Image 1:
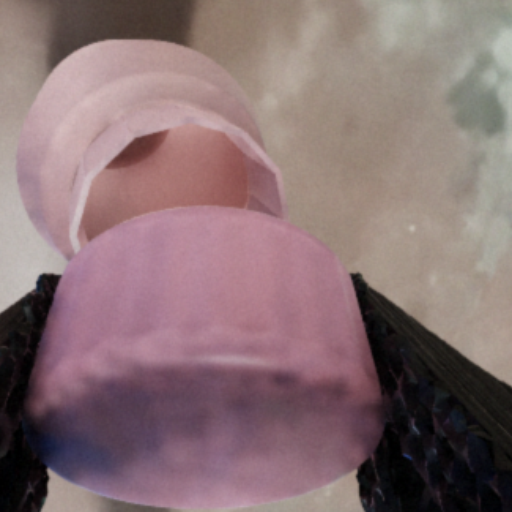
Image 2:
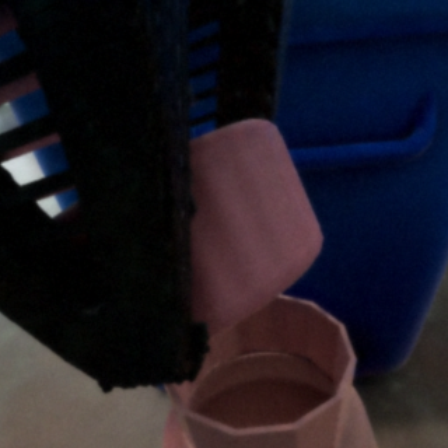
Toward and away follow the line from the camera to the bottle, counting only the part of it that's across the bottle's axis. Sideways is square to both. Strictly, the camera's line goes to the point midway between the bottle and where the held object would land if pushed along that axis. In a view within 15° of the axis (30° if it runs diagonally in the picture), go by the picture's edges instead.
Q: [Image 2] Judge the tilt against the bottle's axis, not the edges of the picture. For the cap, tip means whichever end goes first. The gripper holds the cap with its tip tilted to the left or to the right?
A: The tip is tilted to the right.
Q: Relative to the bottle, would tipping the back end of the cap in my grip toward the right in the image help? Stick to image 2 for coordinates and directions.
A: Yes
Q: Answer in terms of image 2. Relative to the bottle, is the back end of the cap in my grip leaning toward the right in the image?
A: No
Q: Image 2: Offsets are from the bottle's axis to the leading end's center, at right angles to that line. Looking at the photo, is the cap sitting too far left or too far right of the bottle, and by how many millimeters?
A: Too far left, 8.1 mm
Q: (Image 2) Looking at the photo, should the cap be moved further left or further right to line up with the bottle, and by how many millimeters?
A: Further right, 8.1 mm
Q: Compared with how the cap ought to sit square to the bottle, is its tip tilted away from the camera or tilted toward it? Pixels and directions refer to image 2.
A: Toward it
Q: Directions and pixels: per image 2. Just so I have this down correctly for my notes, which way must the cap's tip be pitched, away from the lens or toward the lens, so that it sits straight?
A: Away
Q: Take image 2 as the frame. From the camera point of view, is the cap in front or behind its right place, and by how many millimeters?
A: Behind, 2.4 mm
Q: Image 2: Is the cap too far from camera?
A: Yes
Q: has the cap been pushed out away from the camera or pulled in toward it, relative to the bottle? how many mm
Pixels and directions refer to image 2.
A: pushed out away from the camera, 2.4 mm
